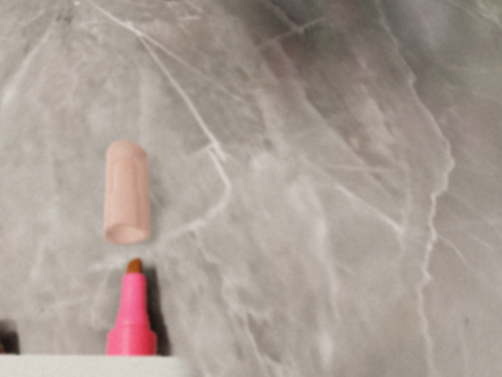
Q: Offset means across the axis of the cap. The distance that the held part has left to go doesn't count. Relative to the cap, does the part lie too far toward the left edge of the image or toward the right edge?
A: It lies too far toward the right edge.
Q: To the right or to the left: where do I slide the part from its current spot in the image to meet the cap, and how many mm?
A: To the left, 3.7 mm
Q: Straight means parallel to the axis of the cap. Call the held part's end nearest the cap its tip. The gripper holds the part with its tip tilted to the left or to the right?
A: The tip is tilted to the right.
